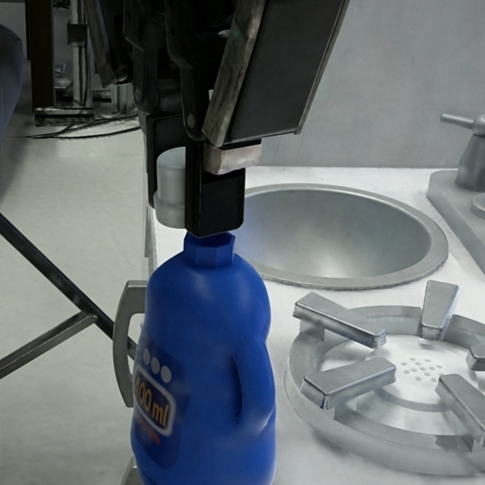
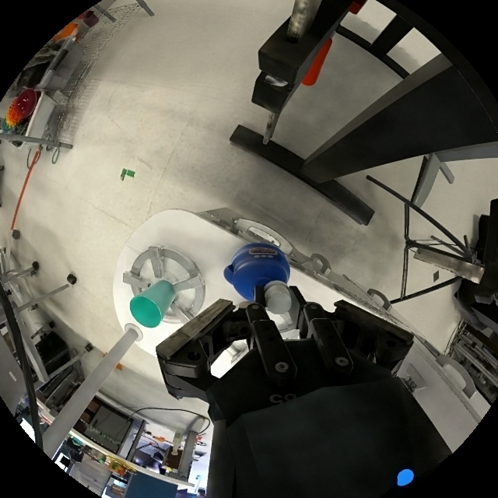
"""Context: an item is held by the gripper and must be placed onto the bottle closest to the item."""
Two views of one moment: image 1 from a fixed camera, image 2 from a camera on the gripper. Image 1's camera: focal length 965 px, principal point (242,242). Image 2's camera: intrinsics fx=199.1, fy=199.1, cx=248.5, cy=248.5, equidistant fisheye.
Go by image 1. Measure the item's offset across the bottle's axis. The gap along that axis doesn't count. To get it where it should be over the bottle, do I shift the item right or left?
right
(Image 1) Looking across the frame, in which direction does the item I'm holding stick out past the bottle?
To the left.
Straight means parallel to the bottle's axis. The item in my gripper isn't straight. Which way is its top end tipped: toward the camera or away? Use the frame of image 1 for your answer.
Toward the camera.
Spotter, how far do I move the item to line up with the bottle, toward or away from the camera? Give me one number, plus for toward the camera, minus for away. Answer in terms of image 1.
+7.0 mm
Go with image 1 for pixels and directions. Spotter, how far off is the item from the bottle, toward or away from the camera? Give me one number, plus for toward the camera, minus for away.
-7.0 mm
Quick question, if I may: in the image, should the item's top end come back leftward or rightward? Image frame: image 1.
It should come back 7° rightward.
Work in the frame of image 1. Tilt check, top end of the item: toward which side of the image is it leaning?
Left
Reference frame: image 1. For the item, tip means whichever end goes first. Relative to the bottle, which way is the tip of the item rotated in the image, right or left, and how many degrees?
Right, 7 degrees
